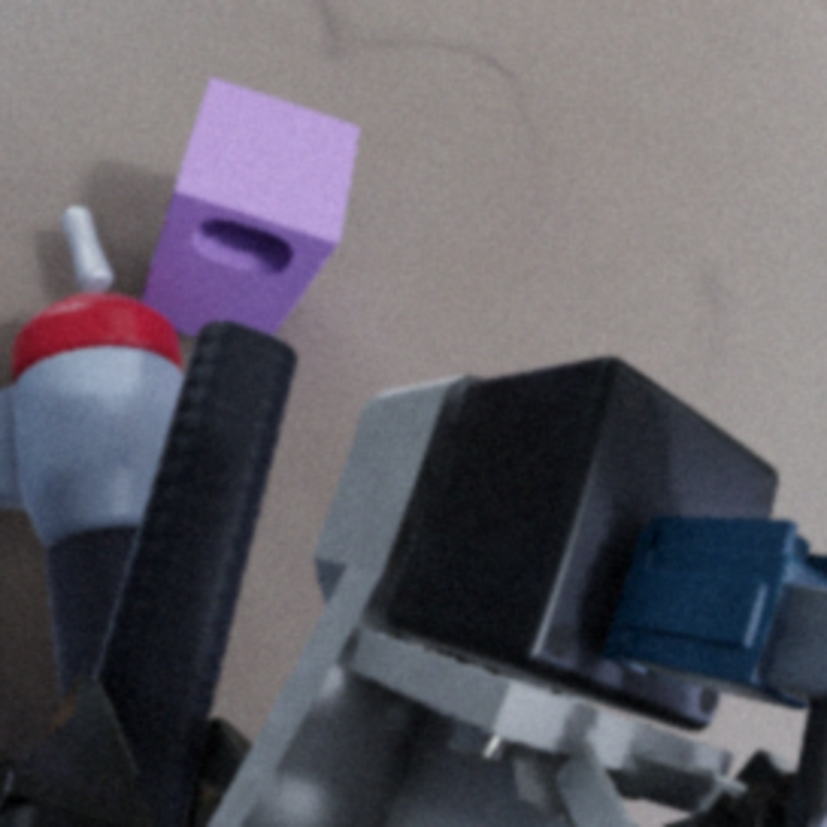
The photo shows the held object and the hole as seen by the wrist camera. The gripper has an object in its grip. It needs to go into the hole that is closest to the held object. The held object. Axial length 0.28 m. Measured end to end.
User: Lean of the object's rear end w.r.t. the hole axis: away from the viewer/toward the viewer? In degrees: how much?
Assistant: toward, 9.9 deg

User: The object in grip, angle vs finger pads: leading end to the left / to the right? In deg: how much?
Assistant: left, 1.0 deg

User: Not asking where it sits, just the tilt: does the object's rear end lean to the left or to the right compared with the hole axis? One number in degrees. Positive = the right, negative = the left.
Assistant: -1.8

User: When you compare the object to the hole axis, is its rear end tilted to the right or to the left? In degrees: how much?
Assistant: left, 1.8 deg

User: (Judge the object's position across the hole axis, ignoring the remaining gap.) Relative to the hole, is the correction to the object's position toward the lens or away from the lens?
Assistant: Away from the lens

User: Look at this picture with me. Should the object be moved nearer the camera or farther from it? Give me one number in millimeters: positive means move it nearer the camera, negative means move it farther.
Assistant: -8.3 mm

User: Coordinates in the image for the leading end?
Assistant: (246, 347)

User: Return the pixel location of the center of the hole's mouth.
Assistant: (242, 248)

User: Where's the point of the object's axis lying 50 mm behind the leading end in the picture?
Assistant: (204, 504)

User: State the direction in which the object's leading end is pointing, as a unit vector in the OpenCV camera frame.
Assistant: [0.23, -0.84, 0.49]

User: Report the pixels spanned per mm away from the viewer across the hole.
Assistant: 1.7

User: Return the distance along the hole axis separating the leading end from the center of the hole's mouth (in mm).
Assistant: 36.8 mm

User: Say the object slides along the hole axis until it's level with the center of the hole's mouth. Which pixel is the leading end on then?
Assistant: (271, 240)
